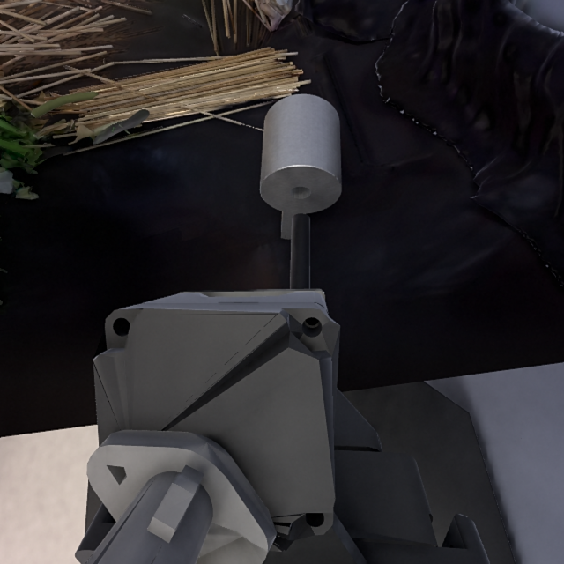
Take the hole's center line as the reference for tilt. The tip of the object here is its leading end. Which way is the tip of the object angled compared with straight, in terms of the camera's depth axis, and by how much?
Away from the camera, 4°

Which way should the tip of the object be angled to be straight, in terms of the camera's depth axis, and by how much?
Toward the camera, 4°
